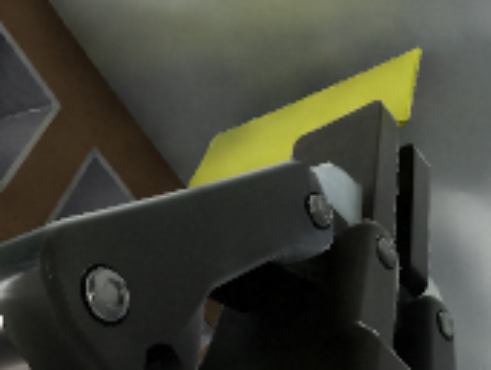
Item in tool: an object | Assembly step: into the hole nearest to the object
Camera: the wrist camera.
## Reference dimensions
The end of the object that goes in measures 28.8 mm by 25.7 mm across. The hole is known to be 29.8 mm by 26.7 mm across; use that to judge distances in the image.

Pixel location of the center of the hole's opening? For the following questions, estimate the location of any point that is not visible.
(100, 228)
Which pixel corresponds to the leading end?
(224, 205)
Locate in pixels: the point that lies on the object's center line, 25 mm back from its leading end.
(309, 176)
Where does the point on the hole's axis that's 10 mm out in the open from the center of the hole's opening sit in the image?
(129, 224)
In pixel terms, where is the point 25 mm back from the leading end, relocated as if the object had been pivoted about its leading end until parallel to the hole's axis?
(312, 187)
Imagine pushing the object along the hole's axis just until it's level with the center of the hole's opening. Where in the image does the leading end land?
(123, 221)
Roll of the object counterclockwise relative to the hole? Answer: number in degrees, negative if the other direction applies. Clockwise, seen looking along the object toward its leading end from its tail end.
-6
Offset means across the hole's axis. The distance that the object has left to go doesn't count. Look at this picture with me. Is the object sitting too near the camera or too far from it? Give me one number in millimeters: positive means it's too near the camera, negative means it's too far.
-9.6 mm
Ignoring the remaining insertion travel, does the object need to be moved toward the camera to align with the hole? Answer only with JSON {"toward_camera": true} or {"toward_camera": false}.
{"toward_camera": true}
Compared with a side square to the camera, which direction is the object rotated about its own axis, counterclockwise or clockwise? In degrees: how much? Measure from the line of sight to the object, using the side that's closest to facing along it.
31 degrees counterclockwise
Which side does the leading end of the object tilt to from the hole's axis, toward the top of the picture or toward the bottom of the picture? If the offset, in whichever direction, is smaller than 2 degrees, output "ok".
down
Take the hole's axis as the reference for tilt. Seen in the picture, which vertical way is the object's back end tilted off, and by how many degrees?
Up, 6°
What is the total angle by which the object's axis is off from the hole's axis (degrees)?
6
